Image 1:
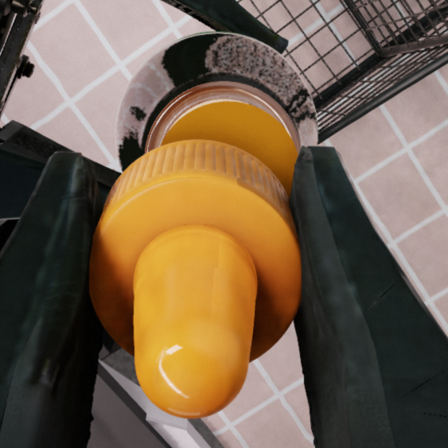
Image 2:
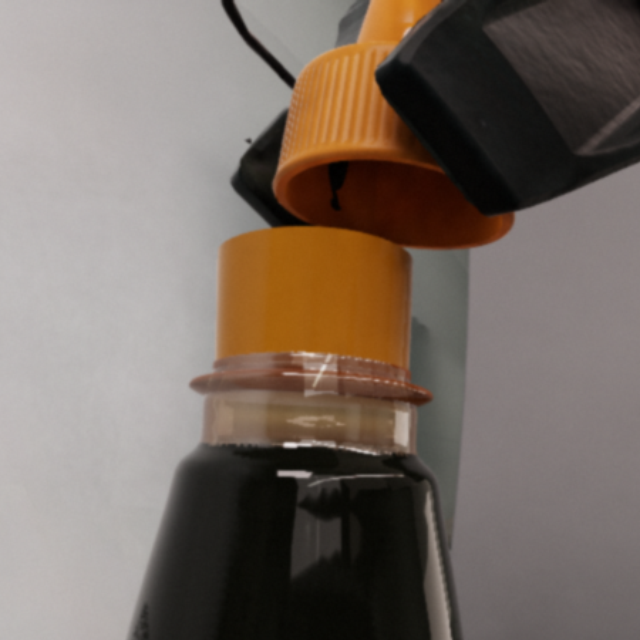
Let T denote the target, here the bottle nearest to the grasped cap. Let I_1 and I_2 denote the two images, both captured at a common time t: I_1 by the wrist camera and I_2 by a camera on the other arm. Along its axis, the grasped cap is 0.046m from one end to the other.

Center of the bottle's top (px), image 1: (227, 175)
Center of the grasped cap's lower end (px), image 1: (197, 234)
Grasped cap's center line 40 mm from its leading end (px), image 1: (190, 357)
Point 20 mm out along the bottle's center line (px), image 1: (232, 195)
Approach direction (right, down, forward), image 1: [0.01, -0.20, 0.98]
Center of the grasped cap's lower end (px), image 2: (393, 208)
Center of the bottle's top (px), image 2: (315, 256)
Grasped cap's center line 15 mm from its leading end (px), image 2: (402, 123)
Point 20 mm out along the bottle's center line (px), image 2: (317, 133)
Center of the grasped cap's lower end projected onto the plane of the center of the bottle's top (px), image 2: (392, 261)
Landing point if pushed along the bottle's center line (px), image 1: (197, 223)

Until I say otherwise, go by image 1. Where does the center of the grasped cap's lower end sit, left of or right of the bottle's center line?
Left

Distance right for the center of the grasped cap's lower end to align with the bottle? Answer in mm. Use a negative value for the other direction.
+5.1

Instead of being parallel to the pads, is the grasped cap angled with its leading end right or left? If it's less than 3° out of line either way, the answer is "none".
none

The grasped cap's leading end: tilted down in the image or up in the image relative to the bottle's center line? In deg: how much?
Up, 6°

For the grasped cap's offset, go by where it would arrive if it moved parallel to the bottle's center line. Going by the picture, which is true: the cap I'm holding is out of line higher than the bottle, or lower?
lower

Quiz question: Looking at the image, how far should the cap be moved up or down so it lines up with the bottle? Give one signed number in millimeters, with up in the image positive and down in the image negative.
+8.6 mm

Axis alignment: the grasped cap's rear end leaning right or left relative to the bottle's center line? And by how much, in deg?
Left, 1°

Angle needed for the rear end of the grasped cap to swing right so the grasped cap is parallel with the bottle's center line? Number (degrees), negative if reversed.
+1
